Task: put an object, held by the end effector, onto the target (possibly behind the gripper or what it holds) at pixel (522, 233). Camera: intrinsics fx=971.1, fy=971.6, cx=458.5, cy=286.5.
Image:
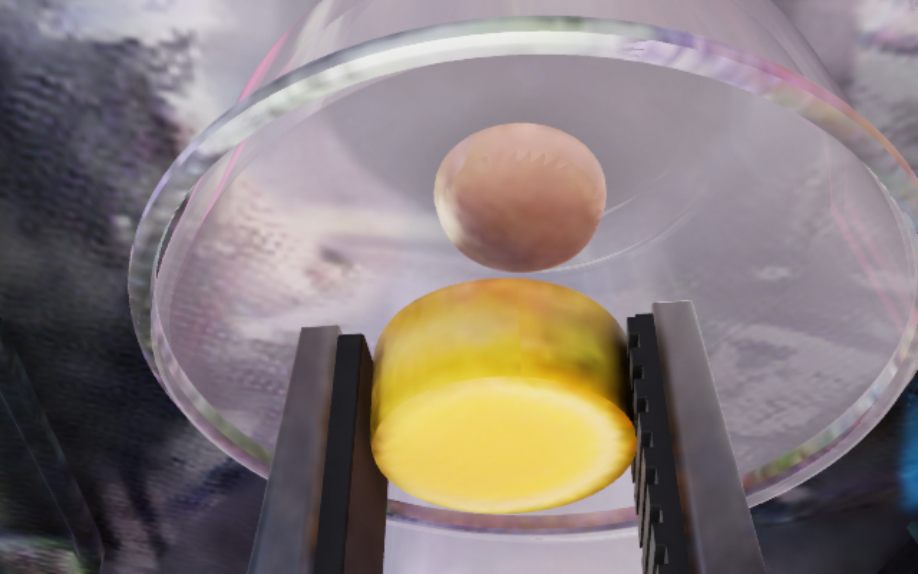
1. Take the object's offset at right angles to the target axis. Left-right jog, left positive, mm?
-3 mm
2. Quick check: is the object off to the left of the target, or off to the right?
It's off to the left.
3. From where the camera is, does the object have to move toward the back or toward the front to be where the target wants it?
front
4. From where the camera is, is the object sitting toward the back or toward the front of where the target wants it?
back
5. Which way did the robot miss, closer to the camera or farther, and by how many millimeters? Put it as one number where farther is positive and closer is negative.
+2 mm
